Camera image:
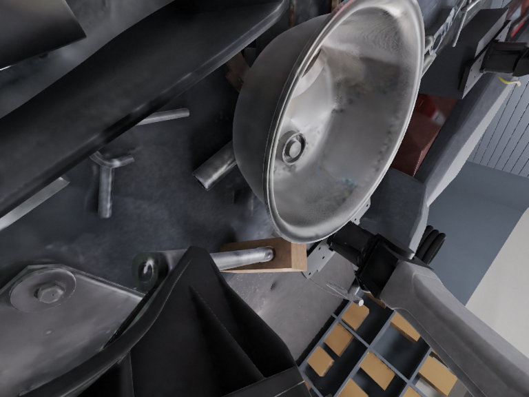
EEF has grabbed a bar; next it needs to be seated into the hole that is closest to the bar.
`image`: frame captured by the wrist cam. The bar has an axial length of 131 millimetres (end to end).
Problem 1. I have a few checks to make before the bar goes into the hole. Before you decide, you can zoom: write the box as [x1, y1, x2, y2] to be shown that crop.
[200, 210, 300, 310]
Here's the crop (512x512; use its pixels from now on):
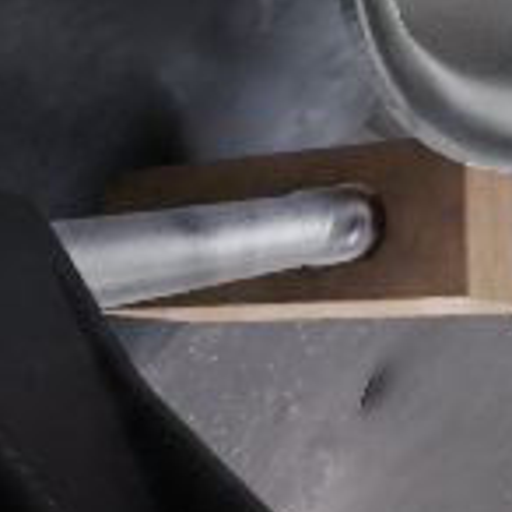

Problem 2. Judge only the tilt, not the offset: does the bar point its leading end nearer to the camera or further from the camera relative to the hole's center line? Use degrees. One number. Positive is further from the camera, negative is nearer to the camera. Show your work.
Leading end at [343, 220]
50 mm back along its center line: [198, 241]
If it were straight, that would be at [166, 179]
The difference has a component of 40.5 px nearer to the camera
At about 4.93 px/mm, that's 40.5 / 4.93 = 8.2 mm
Its rear end leans asin(8.2 / 50) = 9° that way, so its leading end points further from the camera
=> 9

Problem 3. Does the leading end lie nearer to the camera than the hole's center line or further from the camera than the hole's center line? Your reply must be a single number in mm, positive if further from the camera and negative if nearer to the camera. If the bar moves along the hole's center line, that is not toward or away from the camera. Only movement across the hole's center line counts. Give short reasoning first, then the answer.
Leading end at [343, 220], hole at [350, 221]
Gap along the axis ≈ 3.0 mm
Pushed straight in, it lands at [352, 222]
Its miss has a component of 2.2 px nearer to the camera
Scale that way ≈ 4.43 px/mm
Offset = 2.2 / 4.43 = 0.5 mm
=> -0.5

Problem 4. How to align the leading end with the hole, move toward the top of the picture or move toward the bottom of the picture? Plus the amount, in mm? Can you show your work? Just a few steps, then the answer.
Leading end at [343, 220], hole at [350, 221]
Gap along the axis ≈ 3.0 mm
Pushed straight in, it lands at [352, 222]
Its miss has a component of 1.4 px toward the bottom of the picture
Scale that way ≈ 5.48 px/mm
Offset = 1.4 / 5.48 = 0.3 mm
=> 0.3 mm up
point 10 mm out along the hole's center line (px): [321, 214]
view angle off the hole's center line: 34°
